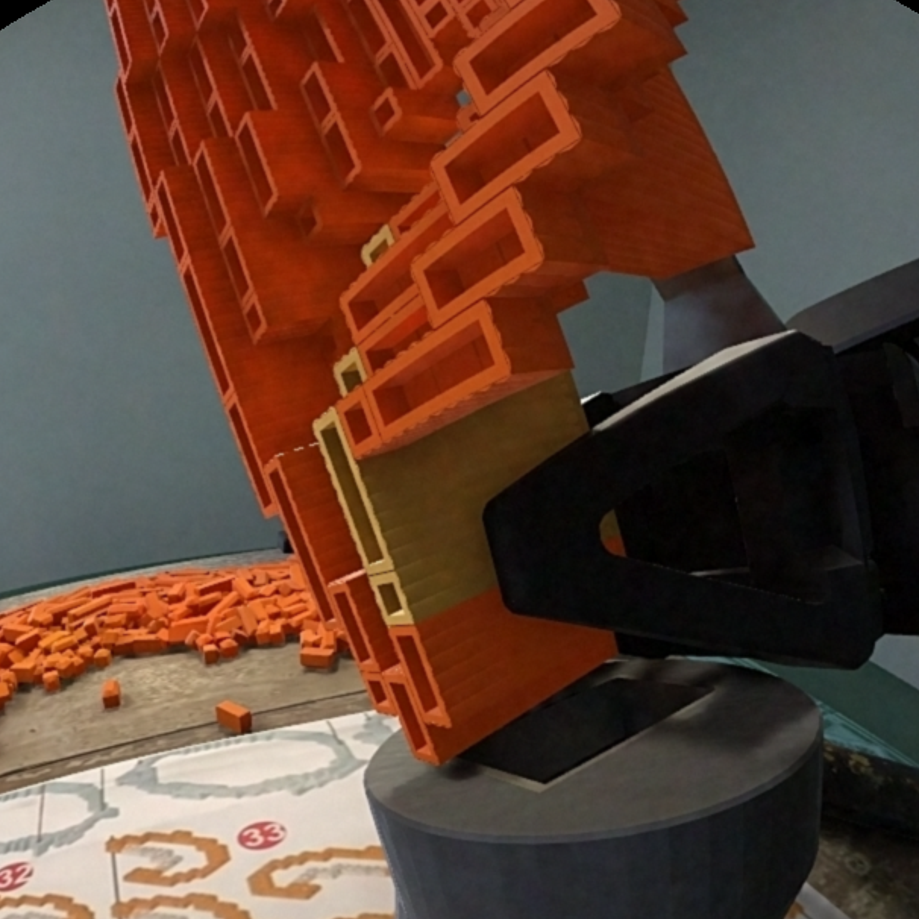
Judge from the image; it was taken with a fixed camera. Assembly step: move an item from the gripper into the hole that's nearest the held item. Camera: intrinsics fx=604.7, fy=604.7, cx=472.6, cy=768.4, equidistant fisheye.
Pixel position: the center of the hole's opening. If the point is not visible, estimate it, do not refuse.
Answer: (588,719)

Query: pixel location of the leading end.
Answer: (525,702)

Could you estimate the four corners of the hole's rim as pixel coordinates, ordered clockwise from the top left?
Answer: (445,753), (616,677), (716,689), (545,784)

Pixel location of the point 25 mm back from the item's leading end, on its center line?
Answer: (476,549)

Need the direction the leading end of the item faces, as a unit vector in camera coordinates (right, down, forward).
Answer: [0.31, 0.85, 0.42]

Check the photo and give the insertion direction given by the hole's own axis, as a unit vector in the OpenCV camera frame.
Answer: [0.20, 0.91, 0.37]

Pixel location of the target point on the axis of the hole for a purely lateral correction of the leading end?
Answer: (584,688)

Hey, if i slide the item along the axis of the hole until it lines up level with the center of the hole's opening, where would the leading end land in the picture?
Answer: (531,734)

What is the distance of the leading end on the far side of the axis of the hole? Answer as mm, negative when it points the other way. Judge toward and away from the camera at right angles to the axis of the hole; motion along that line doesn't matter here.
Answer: -3

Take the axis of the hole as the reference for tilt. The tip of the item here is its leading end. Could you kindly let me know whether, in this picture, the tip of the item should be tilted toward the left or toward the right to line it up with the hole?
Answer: The tip should be tilted toward the left.

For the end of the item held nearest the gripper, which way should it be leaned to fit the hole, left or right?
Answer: right

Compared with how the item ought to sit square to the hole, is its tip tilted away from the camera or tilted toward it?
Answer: Away from the camera

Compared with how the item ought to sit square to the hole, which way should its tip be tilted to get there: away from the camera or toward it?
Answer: Toward it
